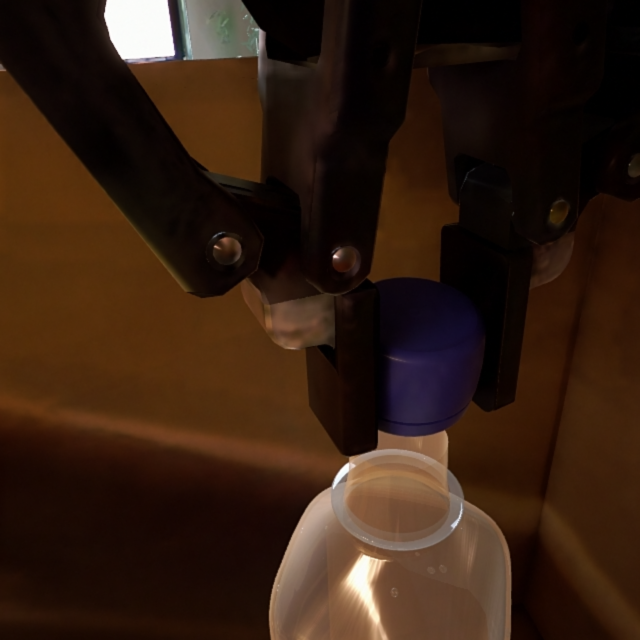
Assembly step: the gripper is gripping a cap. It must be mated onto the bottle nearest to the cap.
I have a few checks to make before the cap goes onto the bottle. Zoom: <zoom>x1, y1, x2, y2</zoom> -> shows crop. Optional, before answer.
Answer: <zoom>250, 230, 560, 540</zoom>
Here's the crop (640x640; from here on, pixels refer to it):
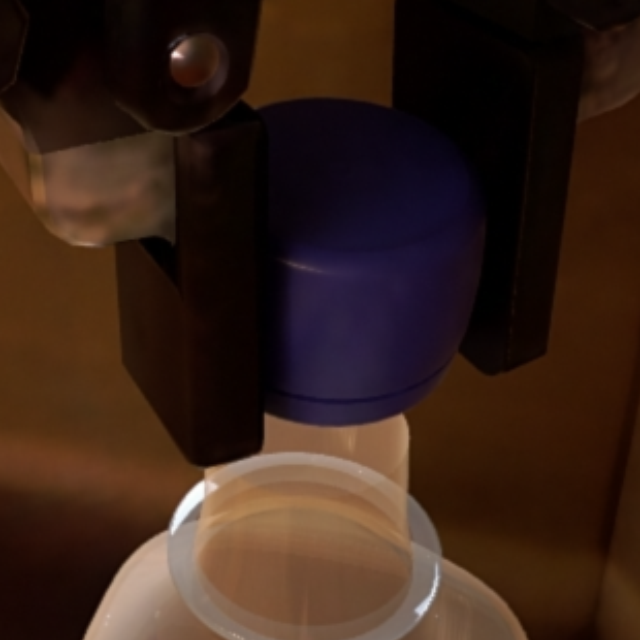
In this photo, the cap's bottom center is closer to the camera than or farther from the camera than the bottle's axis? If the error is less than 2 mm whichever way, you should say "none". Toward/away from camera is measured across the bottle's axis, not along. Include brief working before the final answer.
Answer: Bottom at [317, 329], bottle at [307, 427]
Gap along the axis ≈ 13.9 mm
Pushed straight on, it lands at [313, 429]
Its miss has a component of 1.6 px closer to the camera
Scale that way ≈ 5.68 px/mm
Offset = 1.6 / 5.68 = 0.3 mm
Answer: none
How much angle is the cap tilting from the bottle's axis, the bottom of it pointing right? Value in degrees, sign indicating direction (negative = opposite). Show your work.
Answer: Bottom at [317, 329]
20 mm back along its center line: [337, 183]
If it were straight, that would be at [324, 166]
The difference has a component of 13.7 px right
At about 10.13 px/mm, that's 13.7 / 10.13 = 1.4 mm
Its back end leans asin(1.4 / 20) = 4° that way, so its bottom points left
Answer: -4
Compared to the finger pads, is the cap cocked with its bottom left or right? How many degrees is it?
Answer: 0 degrees
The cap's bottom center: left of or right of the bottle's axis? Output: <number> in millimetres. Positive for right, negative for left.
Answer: 0.7
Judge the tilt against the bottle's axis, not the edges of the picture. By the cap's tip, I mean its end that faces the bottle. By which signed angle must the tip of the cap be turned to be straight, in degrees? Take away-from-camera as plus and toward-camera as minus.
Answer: -9°
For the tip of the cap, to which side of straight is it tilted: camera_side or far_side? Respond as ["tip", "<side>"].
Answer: ["tip", "far_side"]
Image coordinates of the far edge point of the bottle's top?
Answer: [309, 365]
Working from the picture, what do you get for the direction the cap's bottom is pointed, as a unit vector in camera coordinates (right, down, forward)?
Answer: [-0.01, 0.79, 0.61]
